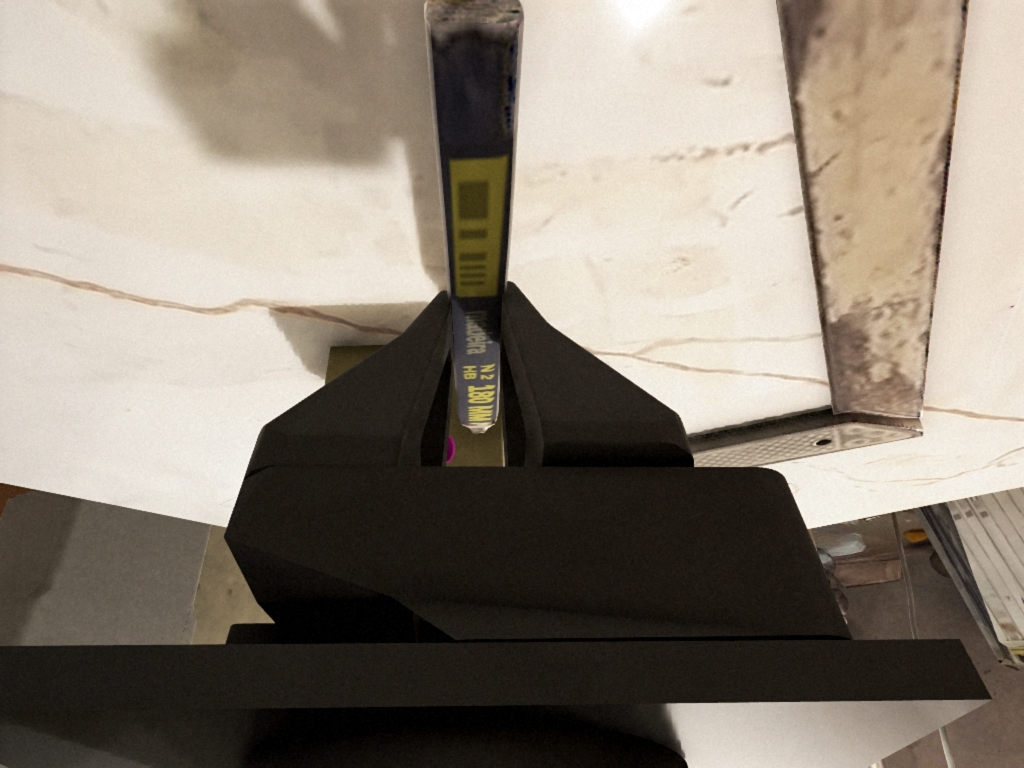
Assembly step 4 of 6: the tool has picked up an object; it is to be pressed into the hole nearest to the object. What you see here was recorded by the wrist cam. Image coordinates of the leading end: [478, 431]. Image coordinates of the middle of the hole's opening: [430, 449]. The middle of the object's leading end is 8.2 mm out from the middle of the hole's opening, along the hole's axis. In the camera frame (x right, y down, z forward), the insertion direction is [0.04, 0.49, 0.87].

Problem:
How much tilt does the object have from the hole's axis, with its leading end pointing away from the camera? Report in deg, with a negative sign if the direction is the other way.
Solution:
+4
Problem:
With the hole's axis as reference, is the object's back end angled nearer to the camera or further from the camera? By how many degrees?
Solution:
nearer, 4 degrees
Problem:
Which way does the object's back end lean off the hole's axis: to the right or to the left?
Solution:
right
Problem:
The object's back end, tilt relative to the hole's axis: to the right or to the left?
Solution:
right
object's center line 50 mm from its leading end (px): [478, 364]
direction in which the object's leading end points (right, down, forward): [-0.05, 0.45, 0.89]
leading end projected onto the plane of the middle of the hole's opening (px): [480, 440]
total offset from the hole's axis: 18 mm
